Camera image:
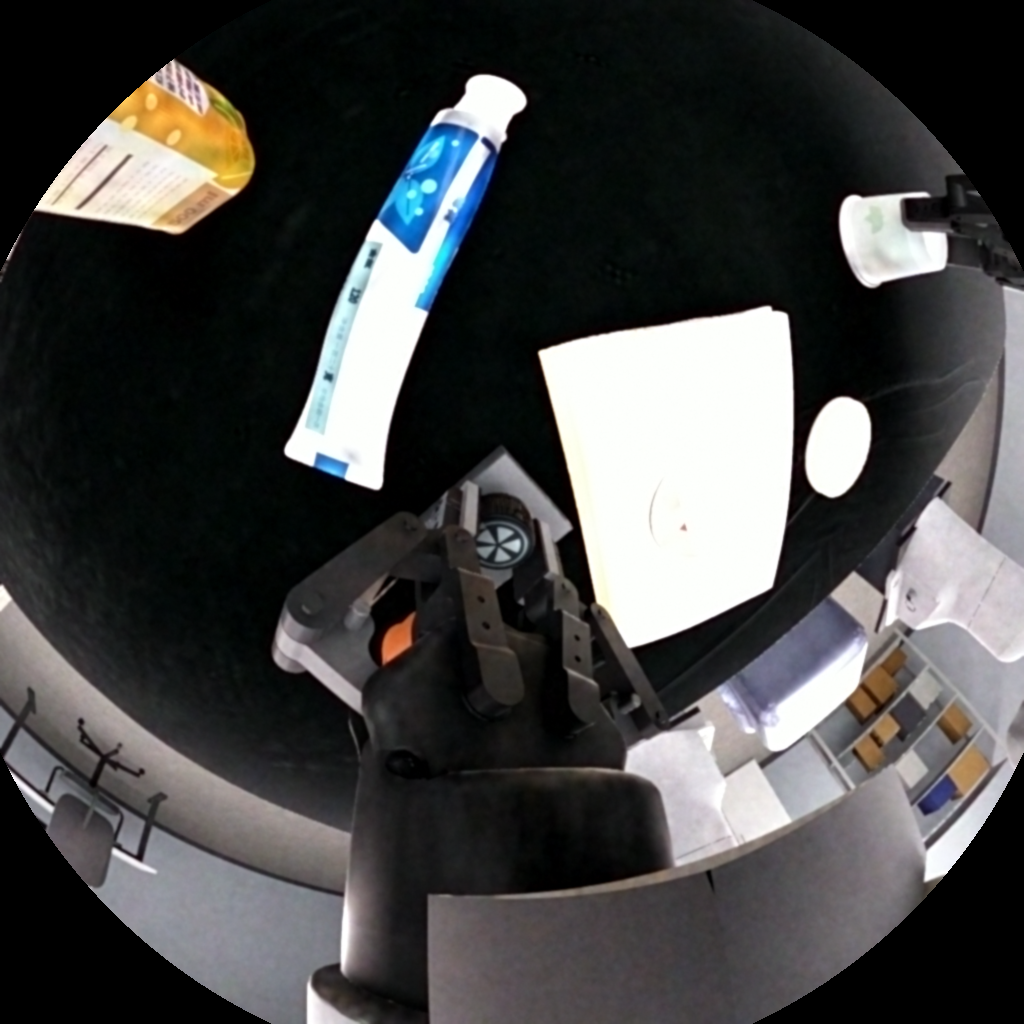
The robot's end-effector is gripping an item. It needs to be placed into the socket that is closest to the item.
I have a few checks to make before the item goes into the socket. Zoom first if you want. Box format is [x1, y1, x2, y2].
[420, 430, 590, 600]
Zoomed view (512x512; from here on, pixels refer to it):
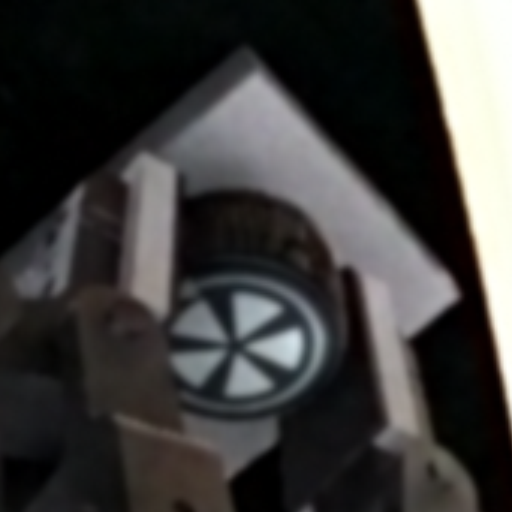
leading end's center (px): (234, 277)
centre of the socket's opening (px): (228, 288)
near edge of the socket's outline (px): (201, 191)
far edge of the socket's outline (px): (253, 377)
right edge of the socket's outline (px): (334, 259)
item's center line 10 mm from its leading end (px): (234, 319)
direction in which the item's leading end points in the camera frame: [-0.04, -0.57, 0.82]
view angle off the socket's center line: 29°
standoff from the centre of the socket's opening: 15.2 mm
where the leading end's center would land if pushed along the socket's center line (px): (221, 234)
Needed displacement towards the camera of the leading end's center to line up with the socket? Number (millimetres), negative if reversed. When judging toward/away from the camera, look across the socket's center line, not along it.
-10.0
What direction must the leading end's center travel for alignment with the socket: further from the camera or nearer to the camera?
further
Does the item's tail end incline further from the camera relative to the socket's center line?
yes
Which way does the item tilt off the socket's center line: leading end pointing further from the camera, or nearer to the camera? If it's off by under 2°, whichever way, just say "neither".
nearer
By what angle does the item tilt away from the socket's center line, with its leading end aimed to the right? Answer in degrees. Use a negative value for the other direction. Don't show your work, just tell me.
9
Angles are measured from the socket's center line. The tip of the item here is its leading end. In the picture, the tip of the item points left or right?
right
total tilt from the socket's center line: 11°
